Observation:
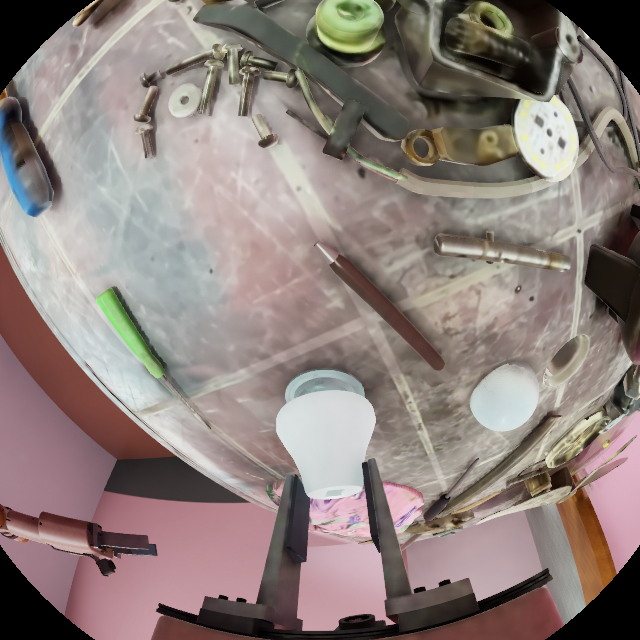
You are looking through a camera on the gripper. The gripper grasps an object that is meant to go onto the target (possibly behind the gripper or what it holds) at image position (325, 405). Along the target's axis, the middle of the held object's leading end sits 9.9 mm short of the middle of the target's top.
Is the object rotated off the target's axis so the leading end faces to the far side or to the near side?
near side
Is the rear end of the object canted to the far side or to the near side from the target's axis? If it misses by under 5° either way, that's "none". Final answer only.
far side
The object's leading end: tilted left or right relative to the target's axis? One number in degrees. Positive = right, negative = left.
-5.8
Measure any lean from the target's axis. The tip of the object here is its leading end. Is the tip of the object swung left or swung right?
It's swung left.
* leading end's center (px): [325, 417]
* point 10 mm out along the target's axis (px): [325, 417]
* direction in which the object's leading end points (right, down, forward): [-0.10, -0.63, 0.77]
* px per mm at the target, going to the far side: 1.0
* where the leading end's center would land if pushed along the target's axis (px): [325, 405]
